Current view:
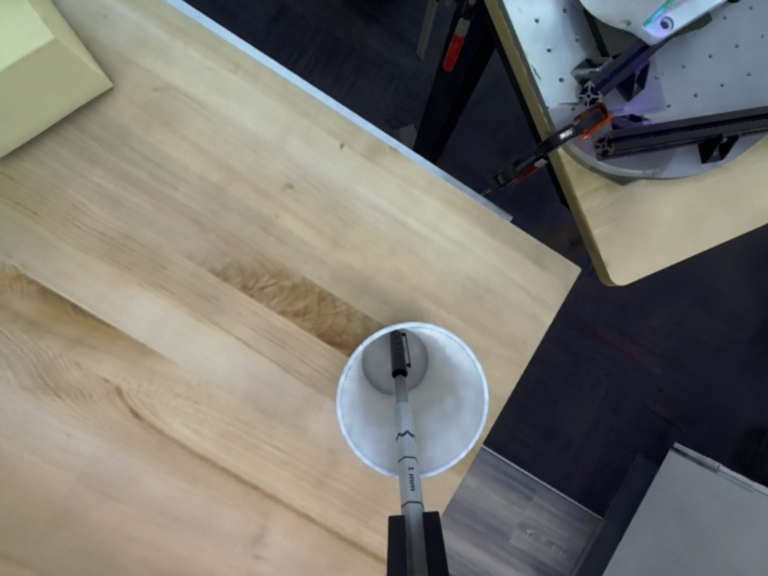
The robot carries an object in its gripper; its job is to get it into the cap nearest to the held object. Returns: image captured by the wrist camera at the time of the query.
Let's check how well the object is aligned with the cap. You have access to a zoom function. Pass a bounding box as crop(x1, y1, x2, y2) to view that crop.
crop(350, 330, 450, 430)
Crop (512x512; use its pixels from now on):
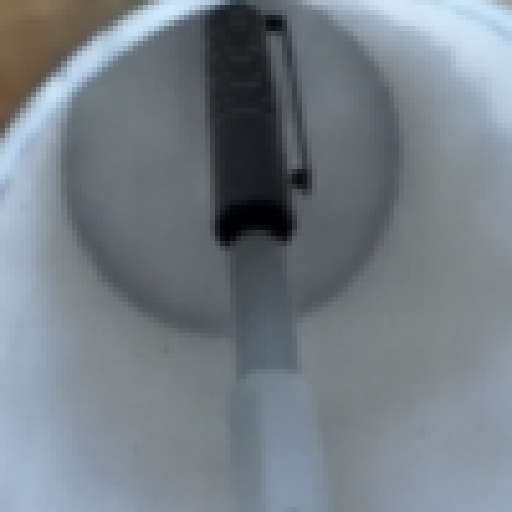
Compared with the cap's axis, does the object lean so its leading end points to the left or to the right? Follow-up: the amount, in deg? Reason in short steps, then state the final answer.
Leading end at (256, 255)
30 mm back along its center line: (272, 419)
If it were straight, that would be at (274, 438)
The difference has a component of 0.5 px to the left
At about 7.77 px/mm, that's 0.5 / 7.77 = 0.1 mm
Its rear end leans asin(0.1 / 30) = 0° that way
So: 0°
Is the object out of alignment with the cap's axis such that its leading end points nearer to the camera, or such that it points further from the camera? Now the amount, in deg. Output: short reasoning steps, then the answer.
If it were straight, the object would be seen about 49° from end-on
It's seen about 42° from end-on
Its rear end leans 49 - 42 = 7° nearer to the camera, so its leading end points further from the camera
So: 7° further
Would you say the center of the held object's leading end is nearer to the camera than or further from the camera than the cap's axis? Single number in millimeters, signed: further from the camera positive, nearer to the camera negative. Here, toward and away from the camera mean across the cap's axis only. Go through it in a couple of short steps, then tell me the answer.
Leading end at (256, 255), cap at (254, 228)
Gap along the axis ≈ 2.6 mm
Pushed straight in, it lands at (254, 242)
Its miss has a component of 13.5 px further from the camera
Scale that way ≈ 4.74 px/mm
Offset = 13.5 / 4.74 = 2.8 mm
So: 2.8
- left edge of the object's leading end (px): (225, 258)
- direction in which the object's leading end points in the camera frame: [-0.02, -0.40, 0.91]
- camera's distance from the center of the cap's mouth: 22.5 cm
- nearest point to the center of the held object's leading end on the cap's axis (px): (256, 242)
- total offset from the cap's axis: 2.9 mm
